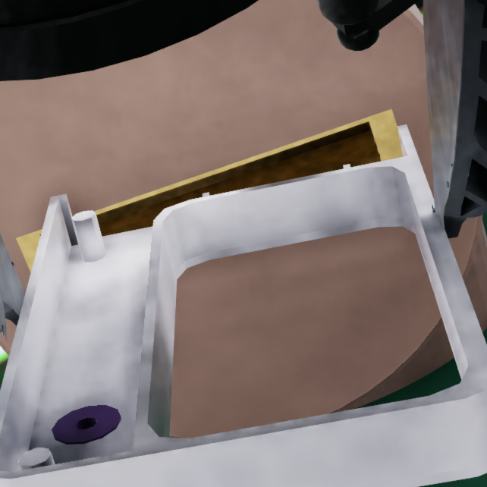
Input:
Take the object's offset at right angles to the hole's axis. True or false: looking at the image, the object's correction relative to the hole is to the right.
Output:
False

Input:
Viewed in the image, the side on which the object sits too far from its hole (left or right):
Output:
Right

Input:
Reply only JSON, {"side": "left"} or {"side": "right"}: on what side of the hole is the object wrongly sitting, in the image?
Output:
{"side": "right"}

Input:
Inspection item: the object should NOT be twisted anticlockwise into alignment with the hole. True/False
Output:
False

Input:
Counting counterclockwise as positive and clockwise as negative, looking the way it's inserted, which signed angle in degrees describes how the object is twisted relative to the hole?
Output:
-8°

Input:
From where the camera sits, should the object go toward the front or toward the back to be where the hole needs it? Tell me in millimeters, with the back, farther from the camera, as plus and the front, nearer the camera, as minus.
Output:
+8.3 mm
